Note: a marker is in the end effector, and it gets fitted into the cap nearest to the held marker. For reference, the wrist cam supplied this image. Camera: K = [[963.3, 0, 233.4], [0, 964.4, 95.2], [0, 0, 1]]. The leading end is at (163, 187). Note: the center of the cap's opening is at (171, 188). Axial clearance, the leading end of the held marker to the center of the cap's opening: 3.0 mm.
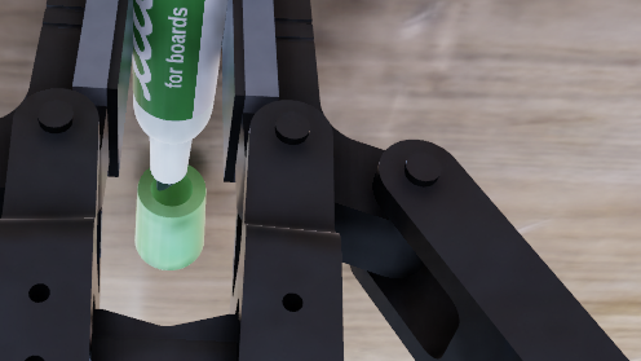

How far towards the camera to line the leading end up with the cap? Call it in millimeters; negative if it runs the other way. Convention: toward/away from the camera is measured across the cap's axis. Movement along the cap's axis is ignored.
-1.8
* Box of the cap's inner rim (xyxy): [151, 171, 192, 206]
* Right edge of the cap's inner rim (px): (193, 189)
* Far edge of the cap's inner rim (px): (172, 171)
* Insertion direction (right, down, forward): [-0.07, 0.63, 0.77]
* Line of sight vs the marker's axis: 33°
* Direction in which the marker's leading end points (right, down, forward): [-0.09, 0.62, 0.78]
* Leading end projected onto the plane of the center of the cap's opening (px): (163, 195)
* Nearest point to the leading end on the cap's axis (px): (172, 181)
